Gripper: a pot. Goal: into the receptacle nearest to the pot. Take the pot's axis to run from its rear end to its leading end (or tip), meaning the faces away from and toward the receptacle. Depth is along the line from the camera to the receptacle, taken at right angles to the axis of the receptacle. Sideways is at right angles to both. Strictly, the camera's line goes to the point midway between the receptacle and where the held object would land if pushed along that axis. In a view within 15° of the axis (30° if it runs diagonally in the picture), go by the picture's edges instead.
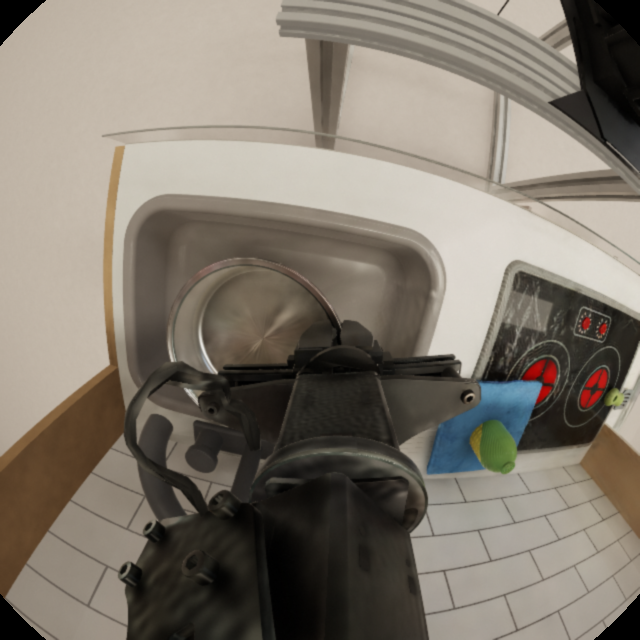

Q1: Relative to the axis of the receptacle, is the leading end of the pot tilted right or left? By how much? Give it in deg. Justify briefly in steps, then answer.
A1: Leading end at [263, 338]
20 mm back along its center line: [253, 350]
If it were straight, that would be at [255, 352]
The difference has a component of 3.0 px left
At about 1.9 px/mm, that's 3.0 / 1.9 = 1.6 mm
Its rear end leans asin(1.6 / 20) = 5° that way, so its leading end points right
Answer: 5° right

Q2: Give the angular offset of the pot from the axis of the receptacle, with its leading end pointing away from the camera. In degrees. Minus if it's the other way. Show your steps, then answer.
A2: If it were straight, the pot would be seen about 24° from end-on
It's seen about 24° from end-on
Its rear end leans 24 - 24 = 0°
Answer: 0

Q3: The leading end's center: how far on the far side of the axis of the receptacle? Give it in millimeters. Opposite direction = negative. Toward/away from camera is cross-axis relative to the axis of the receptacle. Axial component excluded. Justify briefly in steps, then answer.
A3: Leading end at [263, 338], receptacle at [263, 334]
Gap along the axis ≈ 32.7 mm
Pushed straight in, it lands at [272, 321]
Its miss has a component of 16.0 px towards the camera
Scale that way ≈ 1.32 px/mm
Offset = 16.0 / 1.32 = 12.1 mm
Answer: -12.1
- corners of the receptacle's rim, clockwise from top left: [134, 205], [445, 251], [387, 441], [137, 394]
